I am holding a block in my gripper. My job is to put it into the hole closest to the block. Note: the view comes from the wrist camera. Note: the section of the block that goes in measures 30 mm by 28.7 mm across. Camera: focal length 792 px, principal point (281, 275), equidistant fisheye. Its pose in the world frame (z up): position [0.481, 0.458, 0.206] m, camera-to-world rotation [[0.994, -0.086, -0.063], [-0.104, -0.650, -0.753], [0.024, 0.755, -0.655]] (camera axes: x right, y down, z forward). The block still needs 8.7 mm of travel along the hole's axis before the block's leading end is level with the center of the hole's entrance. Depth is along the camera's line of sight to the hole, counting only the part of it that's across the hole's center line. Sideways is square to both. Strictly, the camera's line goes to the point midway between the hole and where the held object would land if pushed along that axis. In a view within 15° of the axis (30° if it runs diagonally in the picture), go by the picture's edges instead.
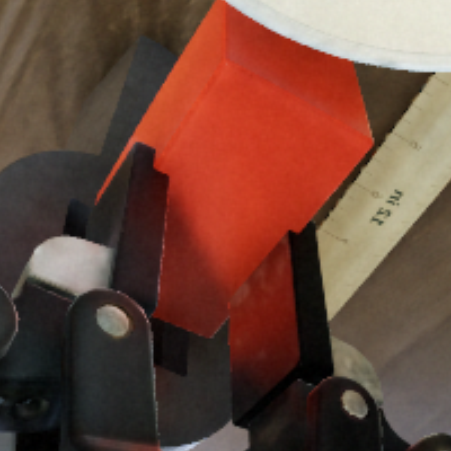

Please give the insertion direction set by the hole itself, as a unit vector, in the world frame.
[-0.74, -0.67, 0.00]
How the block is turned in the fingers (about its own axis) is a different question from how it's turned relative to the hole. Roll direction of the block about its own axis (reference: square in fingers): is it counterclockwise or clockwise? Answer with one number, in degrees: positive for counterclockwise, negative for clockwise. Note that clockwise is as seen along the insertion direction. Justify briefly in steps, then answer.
Across its leading end, its midline runs from (87, 239) to (211, 291)
Square in the fingers, that would run from (87, 239) to (211, 290)
So it's rolled about 1° clockwise
Answer: -1
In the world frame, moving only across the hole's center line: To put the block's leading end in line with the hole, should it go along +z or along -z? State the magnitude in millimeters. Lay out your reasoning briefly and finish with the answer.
Move toward the bottom of the picture ≈ -0.4 mm, along [0.58, -0.64, 0.50]
Move to the far side ≈ -0.3 mm, along [0.34, -0.37, -0.87]
z: -0.4 × 0.5 + -0.3 × -0.87 = 0.1 mm
Answer: +z, 0.1 mm
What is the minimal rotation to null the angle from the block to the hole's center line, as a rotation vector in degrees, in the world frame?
[3, -3, -7]
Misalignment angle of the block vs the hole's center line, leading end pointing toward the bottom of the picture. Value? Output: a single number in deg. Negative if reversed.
+8
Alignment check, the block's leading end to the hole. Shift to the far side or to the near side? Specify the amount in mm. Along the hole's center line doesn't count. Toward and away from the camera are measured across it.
near side, 0.3 mm
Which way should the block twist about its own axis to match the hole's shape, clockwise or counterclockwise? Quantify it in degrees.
counterclockwise, 2°
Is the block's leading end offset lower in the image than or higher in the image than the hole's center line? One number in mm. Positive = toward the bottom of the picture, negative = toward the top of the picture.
+0.4
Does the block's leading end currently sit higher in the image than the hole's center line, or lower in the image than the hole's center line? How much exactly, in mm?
lower, 0.4 mm
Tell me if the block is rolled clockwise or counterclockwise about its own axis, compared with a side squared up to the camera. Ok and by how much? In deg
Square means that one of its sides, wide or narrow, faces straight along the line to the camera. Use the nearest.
counterclockwise, 21°
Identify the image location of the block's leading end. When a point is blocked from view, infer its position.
(150, 266)
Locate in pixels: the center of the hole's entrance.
(126, 285)
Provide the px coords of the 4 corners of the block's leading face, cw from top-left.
(96, 195), (211, 247), (210, 341), (78, 288)
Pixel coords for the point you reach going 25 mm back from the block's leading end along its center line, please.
(211, 186)
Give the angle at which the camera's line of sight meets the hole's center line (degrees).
47°
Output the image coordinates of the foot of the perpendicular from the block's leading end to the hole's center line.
(149, 265)
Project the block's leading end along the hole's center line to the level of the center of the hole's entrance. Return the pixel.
(128, 286)
